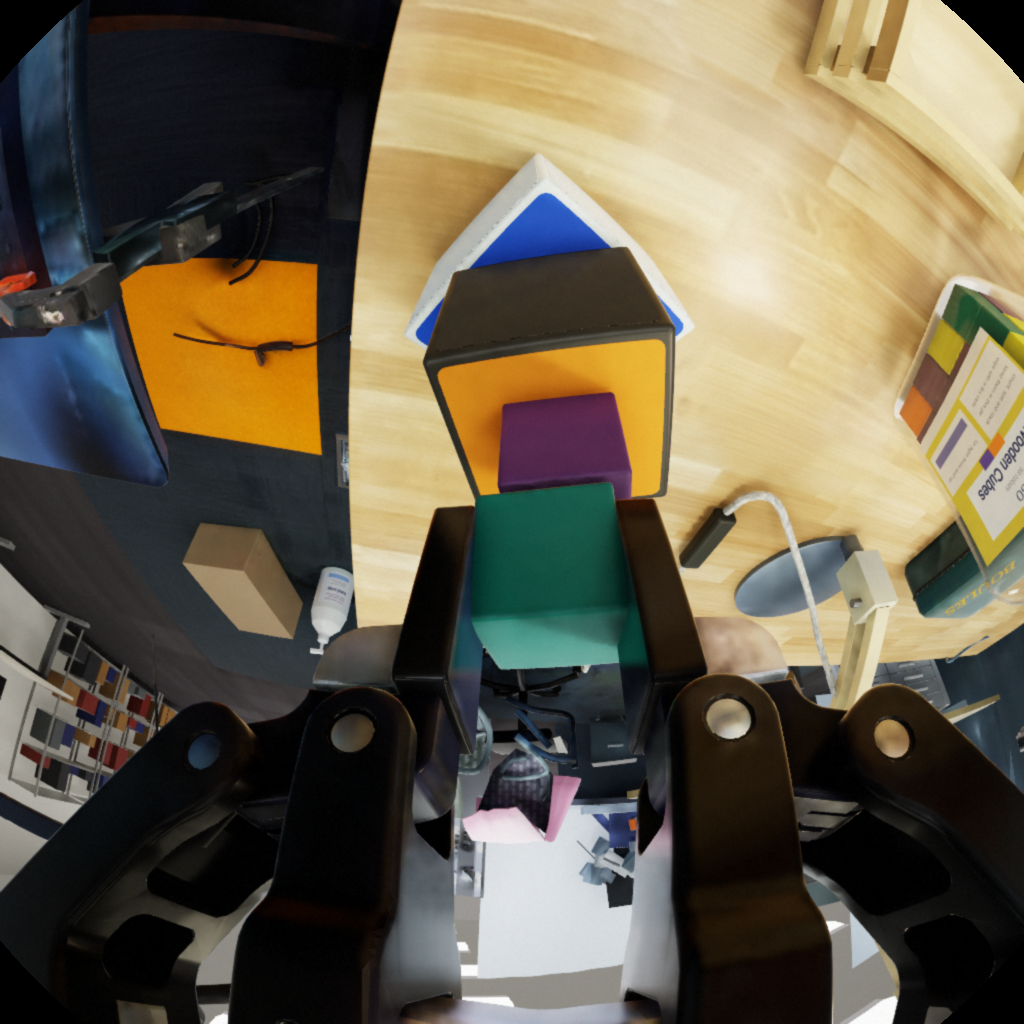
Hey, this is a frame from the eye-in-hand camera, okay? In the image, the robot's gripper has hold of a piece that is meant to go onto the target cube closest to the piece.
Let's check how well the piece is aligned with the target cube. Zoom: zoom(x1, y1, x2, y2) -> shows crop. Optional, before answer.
zoom(420, 380, 730, 690)
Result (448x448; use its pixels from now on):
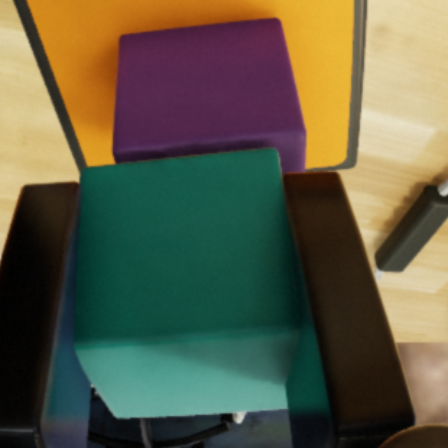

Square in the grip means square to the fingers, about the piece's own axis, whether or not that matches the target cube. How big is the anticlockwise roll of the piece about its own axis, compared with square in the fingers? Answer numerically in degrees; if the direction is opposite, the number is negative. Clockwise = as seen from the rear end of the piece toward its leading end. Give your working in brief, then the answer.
Across its leading end, its midline runs from [101, 220] to [280, 204]
Square in the fingers, that would run from [100, 215] to [280, 209]
So it's rolled about 6° anticlockwise
So: 6

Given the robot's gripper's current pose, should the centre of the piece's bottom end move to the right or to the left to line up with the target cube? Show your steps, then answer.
Leading end at [189, 212], target cube at [216, 203]
Gap along the axis ≈ 1.3 mm
Pushed straight on, it lands at [189, 205]
Its miss has a component of 26.9 px to the left
Scale that way ≈ 7.14 px/mm
Offset = 26.9 / 7.14 = 3.8 mm
So: Right

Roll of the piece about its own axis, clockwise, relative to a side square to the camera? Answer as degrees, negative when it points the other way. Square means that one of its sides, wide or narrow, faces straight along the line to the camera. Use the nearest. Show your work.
Across its leading end, its midline runs from [101, 220] to [280, 204]
Square to the camera, that would run from [99, 215] to [279, 210]
So it's rolled about 6° anticlockwise
So: -6

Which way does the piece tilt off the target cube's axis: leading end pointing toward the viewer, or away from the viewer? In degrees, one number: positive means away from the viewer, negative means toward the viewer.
-1

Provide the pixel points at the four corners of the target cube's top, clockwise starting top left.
[108, 151], [308, 131], [303, 246], [141, 260]

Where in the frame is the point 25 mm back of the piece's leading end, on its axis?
[193, 382]

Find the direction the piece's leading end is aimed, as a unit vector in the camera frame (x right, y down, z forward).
[0.03, -0.79, 0.61]

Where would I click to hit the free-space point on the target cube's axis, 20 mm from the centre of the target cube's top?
[224, 331]
